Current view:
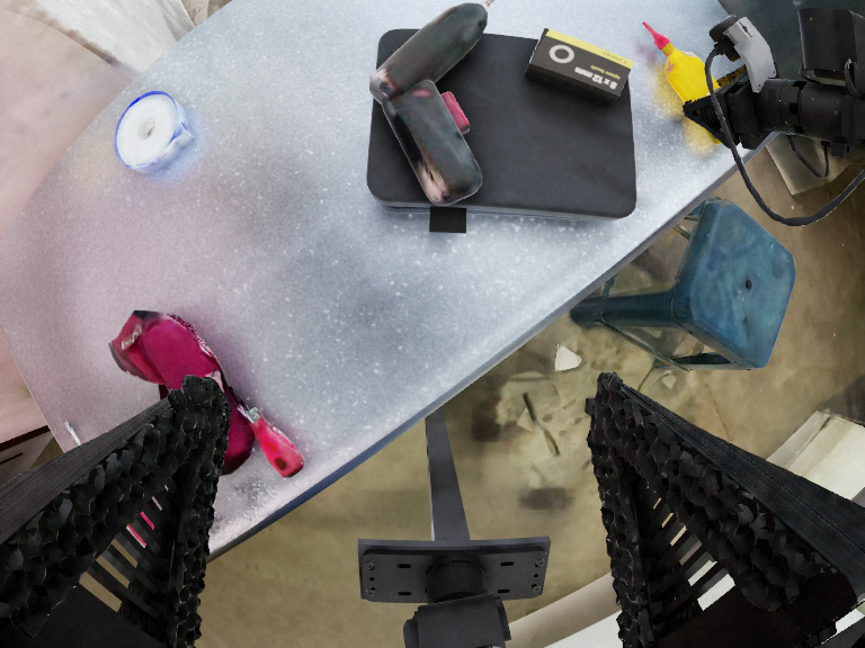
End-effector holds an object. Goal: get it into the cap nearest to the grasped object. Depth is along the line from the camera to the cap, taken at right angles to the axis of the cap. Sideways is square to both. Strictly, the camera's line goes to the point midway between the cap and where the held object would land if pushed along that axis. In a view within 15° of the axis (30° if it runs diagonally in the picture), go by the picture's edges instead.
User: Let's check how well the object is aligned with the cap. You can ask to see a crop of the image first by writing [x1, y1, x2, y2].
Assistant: [620, 0, 740, 120]
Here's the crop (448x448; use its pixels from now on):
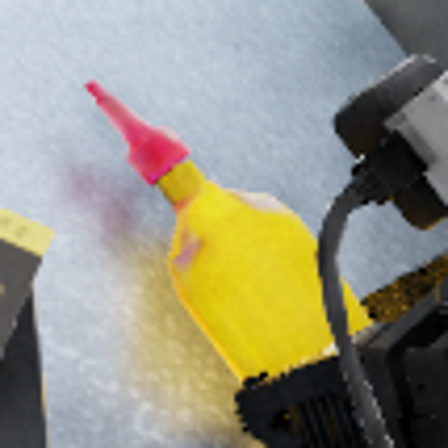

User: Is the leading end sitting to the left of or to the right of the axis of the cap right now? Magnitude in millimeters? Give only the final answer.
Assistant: Left, 0.2 mm
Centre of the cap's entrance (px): (170, 168)
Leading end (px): (172, 172)
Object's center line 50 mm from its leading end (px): (268, 298)
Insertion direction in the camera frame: [-0.65, -0.75, -0.09]
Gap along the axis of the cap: 1.4 mm
